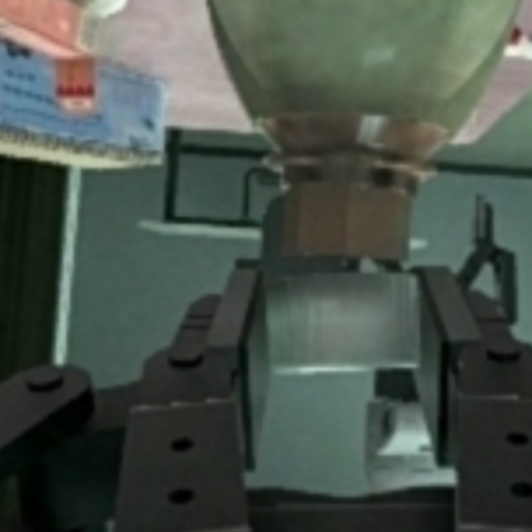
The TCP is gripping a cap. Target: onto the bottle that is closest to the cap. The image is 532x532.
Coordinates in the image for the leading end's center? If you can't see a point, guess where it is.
x=341, y=281
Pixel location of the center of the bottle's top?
x=345, y=257
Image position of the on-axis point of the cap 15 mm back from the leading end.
x=345, y=362
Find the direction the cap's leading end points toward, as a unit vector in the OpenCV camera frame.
[-0.04, -0.98, 0.18]
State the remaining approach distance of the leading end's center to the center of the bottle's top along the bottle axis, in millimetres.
4 mm
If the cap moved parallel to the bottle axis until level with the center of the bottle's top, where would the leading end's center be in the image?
x=343, y=258
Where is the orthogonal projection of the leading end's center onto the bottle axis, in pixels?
x=343, y=281
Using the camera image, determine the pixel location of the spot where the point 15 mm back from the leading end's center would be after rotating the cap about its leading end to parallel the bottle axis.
x=336, y=361
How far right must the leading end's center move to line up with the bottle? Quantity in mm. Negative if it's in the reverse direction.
0
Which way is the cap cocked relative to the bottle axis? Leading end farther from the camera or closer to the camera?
farther
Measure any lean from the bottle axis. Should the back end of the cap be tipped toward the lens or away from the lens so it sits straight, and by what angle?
Away from the lens, 7°
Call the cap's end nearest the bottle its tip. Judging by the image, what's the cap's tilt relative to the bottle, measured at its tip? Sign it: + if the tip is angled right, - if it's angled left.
-6°
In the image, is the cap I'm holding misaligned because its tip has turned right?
No
